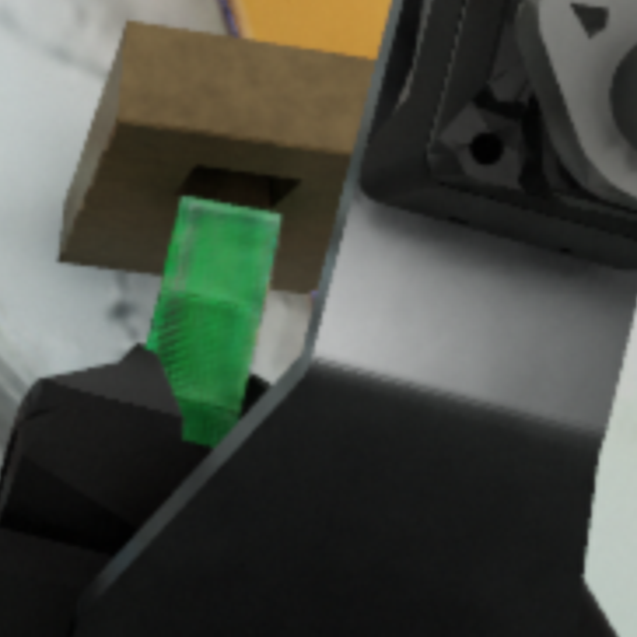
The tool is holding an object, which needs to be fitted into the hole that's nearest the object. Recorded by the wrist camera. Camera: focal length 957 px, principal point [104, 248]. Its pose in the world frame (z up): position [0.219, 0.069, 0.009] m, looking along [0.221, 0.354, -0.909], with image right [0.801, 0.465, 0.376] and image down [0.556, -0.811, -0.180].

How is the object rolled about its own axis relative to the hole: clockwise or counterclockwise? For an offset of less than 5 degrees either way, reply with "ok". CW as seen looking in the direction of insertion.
counterclockwise
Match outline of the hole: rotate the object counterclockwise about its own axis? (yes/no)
no
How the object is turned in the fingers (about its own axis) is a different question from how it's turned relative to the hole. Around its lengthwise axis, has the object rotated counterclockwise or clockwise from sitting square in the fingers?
counterclockwise
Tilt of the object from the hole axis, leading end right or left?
right
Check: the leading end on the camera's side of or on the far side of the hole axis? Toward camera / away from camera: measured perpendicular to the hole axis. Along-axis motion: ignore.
far side
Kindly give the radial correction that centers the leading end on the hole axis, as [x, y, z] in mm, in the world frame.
[-3.7, -1.7, 8.0]
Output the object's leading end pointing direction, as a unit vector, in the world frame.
[-0.28, 0.96, 0.06]
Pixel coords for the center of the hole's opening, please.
[235, 188]
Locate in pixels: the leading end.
[232, 218]
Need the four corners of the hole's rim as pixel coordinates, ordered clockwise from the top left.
[195, 164], [304, 180], [271, 208], [173, 195]
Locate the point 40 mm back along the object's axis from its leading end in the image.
[190, 407]
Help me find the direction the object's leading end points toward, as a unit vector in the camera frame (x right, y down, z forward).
[0.24, -0.94, 0.23]
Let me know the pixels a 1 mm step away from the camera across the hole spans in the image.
1.5
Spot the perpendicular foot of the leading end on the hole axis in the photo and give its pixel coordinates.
[234, 206]
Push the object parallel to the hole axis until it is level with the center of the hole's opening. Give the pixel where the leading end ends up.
[233, 201]
